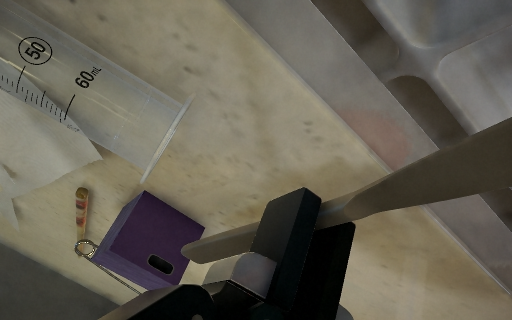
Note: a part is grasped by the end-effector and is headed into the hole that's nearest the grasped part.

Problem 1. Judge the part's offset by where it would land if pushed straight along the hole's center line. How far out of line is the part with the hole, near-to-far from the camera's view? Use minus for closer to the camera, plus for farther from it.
+5.5 mm

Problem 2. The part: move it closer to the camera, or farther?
Closer
